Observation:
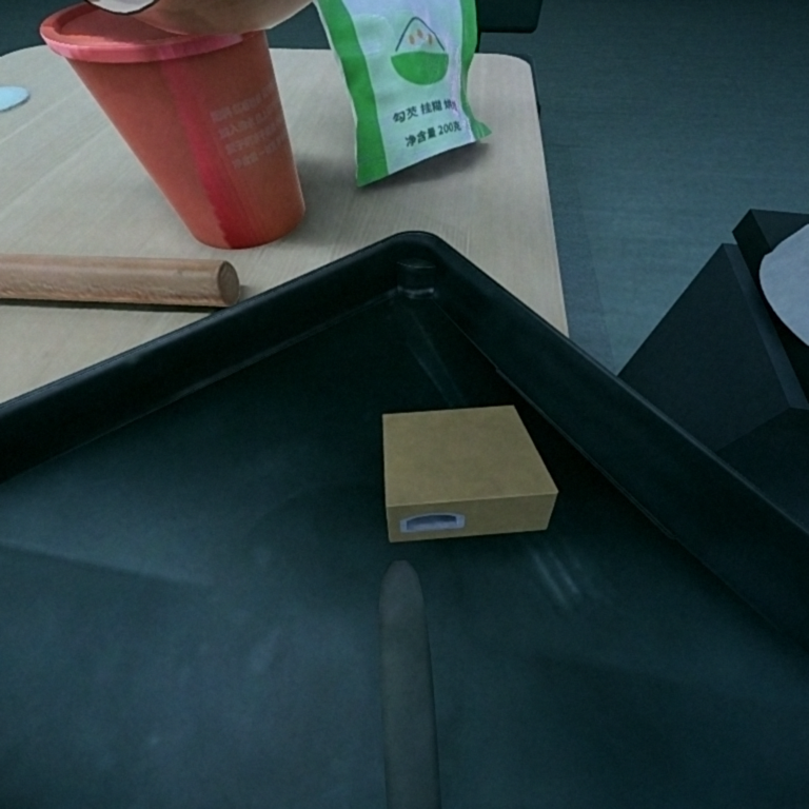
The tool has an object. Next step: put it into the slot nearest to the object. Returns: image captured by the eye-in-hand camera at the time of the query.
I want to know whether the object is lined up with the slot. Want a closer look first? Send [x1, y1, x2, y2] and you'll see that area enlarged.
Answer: [280, 500, 530, 750]
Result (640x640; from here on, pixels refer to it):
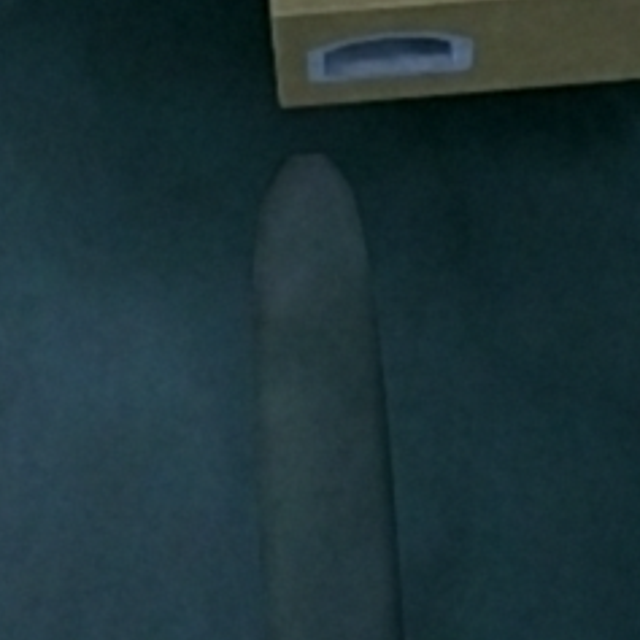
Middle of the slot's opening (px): (390, 55)
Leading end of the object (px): (304, 161)
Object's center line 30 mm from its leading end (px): (323, 491)
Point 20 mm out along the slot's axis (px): (417, 234)
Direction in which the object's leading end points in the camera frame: [-0.06, -0.43, 0.90]
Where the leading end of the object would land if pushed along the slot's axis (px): (299, 74)
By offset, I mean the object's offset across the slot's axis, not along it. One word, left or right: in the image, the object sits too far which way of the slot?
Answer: left
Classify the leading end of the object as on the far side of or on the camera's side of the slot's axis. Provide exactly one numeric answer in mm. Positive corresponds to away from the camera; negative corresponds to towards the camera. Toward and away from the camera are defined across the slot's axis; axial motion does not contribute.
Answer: +1.7
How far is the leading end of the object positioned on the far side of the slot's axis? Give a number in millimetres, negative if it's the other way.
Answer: +1.7
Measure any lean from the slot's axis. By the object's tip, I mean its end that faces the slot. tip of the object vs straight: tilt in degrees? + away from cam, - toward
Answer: +10.2°
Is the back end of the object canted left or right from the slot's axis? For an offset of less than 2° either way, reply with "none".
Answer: none
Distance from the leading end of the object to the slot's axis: 10.5 mm
